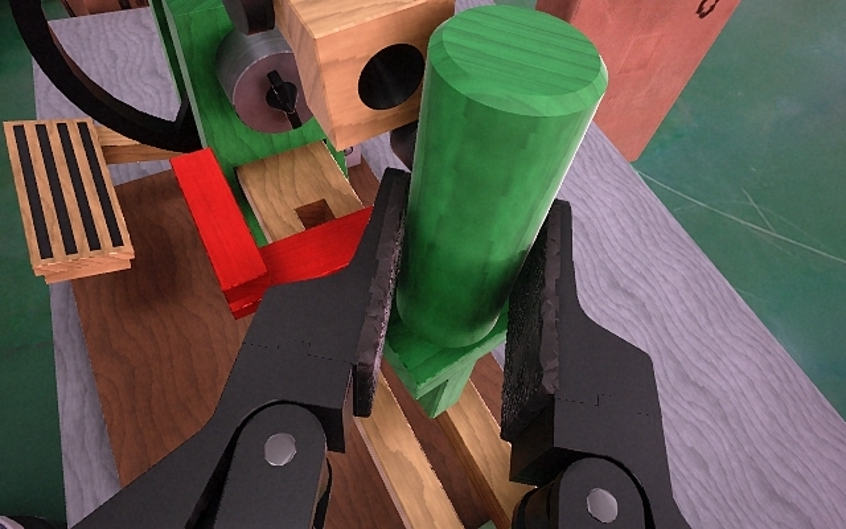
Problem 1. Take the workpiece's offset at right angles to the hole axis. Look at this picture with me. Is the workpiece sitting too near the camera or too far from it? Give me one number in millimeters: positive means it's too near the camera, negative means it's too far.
-1.9 mm
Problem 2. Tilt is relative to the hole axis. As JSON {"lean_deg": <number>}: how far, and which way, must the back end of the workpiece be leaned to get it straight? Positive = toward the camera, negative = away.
{"lean_deg": 4}
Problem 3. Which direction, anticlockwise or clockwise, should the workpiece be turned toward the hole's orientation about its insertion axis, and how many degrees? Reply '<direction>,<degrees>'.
clockwise,6
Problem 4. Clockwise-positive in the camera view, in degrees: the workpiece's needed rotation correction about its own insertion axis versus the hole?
6°
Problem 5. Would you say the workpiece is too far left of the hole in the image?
No
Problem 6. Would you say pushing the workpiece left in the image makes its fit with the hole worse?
No
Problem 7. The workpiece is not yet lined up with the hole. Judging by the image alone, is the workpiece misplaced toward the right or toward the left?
Toward the right
